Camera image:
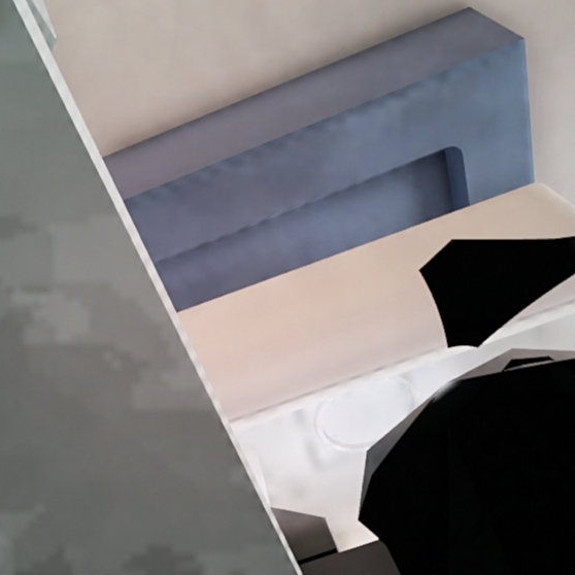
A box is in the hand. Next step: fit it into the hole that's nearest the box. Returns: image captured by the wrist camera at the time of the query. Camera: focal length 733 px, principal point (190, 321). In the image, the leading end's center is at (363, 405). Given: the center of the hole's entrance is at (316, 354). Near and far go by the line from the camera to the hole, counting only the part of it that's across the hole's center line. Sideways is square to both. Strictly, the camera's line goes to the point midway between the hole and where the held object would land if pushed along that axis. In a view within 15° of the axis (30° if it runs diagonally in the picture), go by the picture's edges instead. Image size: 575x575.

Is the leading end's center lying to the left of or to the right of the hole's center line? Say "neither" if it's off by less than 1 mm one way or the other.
right

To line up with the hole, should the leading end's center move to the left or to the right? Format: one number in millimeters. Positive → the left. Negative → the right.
5

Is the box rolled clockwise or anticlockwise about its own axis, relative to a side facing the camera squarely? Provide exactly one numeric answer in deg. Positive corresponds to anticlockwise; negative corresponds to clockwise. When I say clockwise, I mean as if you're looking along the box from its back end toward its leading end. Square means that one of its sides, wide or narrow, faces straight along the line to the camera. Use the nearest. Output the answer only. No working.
-8

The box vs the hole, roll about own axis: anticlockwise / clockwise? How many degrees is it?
clockwise, 2°

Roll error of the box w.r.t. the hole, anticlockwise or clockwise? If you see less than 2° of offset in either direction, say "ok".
ok

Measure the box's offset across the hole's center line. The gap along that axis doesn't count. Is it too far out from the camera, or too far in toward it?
Too far in toward the camera, 7 mm.

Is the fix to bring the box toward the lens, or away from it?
Away from the lens, 7 mm.

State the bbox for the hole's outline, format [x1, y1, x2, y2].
[88, 141, 496, 507]

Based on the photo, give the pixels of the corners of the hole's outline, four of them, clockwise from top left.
(88, 288), (461, 141), (496, 407), (212, 507)

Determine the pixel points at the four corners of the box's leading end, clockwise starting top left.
(114, 332), (545, 175), (552, 460), (236, 566)

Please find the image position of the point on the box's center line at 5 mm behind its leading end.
(371, 421)

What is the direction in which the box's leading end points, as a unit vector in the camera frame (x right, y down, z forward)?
[-0.15, -0.59, 0.79]

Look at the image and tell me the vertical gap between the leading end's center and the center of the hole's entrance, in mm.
28 mm

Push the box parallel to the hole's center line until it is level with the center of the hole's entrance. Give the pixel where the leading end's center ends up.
(326, 328)

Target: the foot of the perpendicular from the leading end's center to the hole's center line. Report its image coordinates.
(350, 432)
